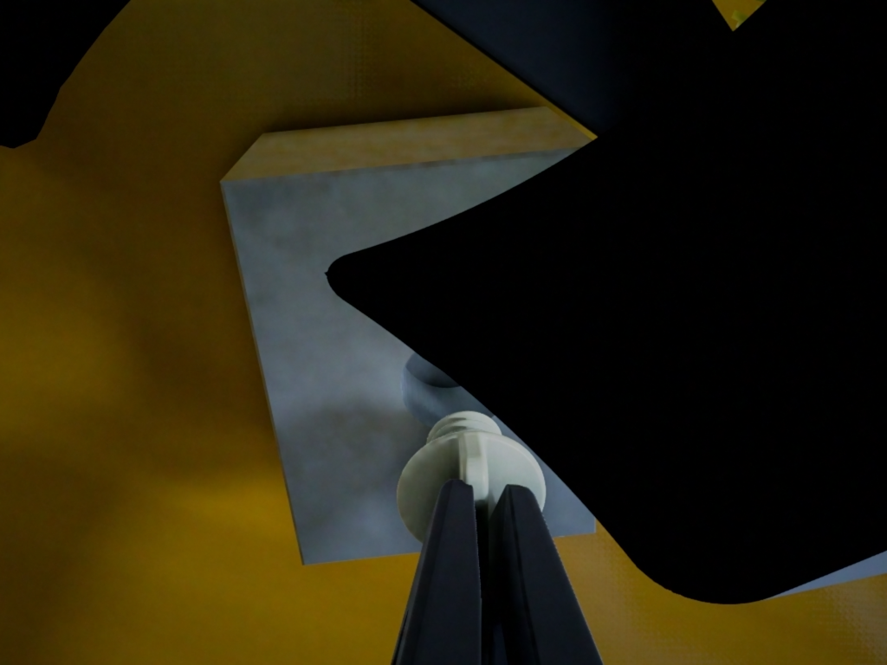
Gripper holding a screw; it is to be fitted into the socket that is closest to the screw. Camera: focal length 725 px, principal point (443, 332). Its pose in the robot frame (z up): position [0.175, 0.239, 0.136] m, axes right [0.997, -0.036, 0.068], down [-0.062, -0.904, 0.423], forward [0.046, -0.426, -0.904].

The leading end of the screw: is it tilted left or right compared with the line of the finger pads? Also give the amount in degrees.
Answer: 1 deg left

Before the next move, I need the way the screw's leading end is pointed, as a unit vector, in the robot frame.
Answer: [0.02, -0.04, -1.00]

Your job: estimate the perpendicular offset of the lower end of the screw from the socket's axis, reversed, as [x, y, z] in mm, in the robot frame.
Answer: [-0.9, 7.8, 0.0]

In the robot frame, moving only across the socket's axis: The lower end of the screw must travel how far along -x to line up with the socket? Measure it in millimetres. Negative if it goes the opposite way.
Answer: 0.9

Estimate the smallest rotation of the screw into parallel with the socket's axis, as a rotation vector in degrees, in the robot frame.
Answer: [2, 1, 0]

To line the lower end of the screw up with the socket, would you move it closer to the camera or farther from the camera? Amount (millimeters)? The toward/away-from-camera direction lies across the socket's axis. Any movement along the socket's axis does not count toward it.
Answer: 7.9 mm closer

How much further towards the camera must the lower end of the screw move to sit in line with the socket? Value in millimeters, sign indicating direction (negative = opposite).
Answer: 7.9

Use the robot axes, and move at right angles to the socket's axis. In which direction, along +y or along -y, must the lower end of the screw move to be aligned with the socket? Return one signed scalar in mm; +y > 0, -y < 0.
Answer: 7.8

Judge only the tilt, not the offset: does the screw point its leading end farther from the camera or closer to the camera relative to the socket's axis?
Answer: farther

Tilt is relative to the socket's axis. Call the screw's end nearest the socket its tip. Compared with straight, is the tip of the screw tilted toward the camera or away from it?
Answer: The tip is tilted 3° away from the camera.

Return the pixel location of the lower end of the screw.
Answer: (464, 439)

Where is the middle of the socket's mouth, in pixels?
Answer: (455, 384)

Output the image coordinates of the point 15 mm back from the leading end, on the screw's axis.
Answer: (472, 496)

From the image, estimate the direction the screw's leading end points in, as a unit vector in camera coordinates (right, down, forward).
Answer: [-0.05, -0.39, 0.92]

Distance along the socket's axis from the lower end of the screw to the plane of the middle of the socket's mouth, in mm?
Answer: 3.5 mm

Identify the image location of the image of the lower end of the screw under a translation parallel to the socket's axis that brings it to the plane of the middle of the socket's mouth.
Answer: (462, 426)

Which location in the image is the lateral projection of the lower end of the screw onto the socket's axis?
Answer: (457, 395)
